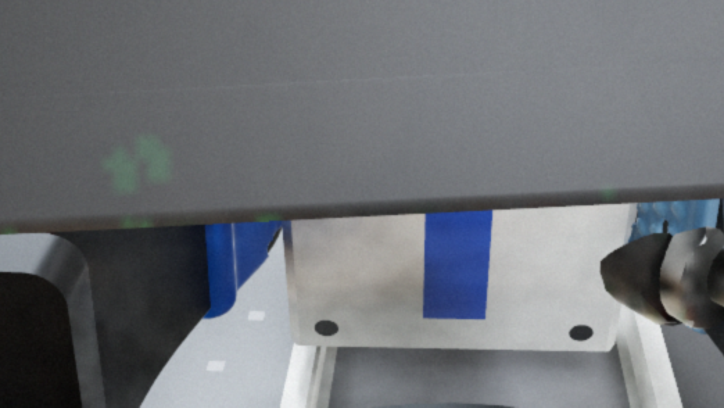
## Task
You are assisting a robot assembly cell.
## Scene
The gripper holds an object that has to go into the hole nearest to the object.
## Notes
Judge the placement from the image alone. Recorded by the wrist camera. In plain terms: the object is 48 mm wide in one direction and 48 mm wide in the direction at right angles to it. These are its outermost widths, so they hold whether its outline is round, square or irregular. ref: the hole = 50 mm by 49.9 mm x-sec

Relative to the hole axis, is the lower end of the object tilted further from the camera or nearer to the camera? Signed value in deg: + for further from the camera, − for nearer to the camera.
15
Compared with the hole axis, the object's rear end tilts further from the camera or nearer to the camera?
Nearer
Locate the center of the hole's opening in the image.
(479, 333)
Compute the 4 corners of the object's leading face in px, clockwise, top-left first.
(316, 143), (584, 148), (614, 358), (290, 352)
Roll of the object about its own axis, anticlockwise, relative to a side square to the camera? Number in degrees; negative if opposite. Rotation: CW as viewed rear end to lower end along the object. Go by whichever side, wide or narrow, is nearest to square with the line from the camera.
2
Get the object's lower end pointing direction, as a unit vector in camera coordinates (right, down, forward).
[-0.01, 0.78, 0.62]
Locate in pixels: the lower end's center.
(451, 240)
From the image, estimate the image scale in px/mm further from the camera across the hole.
3.6
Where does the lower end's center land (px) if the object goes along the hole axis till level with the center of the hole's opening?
(449, 294)
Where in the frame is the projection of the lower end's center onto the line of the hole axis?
(482, 277)
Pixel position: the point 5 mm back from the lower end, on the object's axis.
(452, 218)
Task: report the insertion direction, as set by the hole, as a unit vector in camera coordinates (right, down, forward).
[-0.02, 0.92, 0.39]
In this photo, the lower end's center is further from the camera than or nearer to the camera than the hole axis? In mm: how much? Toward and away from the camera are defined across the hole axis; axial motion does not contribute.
11.2 mm further
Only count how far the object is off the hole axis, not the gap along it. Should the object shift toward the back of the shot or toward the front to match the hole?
Toward the front
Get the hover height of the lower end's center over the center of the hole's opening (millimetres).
10.3
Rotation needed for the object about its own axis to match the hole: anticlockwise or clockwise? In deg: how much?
1° clockwise
